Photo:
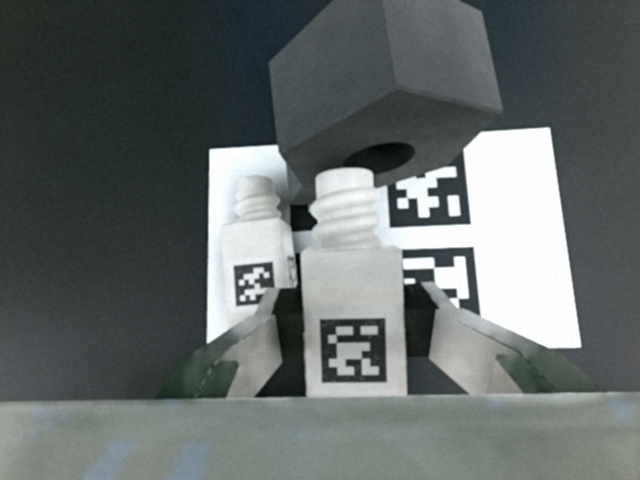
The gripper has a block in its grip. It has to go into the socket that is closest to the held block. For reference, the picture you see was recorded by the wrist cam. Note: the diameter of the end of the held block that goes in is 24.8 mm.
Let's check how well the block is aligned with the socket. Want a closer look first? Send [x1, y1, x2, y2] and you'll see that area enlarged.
[230, 90, 600, 460]
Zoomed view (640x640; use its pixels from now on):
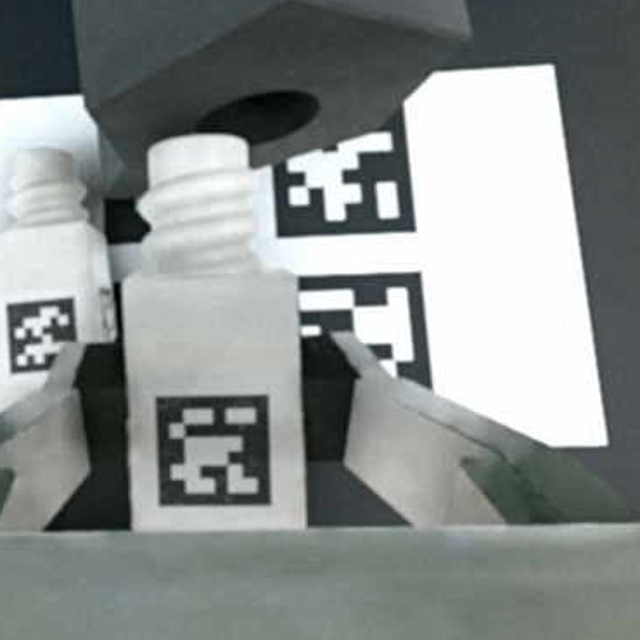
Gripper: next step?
Swing the block's back end 6° right and 7° toward the camera, pivoting on its leading end. Shift the block 12 mm right and 4 mm away from the camera. Then slide it straight in.
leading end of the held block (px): [196, 147]
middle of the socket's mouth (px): [254, 124]
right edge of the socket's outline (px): [320, 110]
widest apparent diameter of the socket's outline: 132 px
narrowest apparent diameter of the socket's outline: 51 px
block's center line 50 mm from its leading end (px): [207, 387]
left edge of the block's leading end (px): [149, 152]
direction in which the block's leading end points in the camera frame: [-0.05, -1.00, -0.03]
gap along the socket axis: 4 mm
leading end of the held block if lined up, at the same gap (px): [256, 142]
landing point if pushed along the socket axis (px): [194, 129]
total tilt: 9°
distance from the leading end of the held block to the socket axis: 13 mm
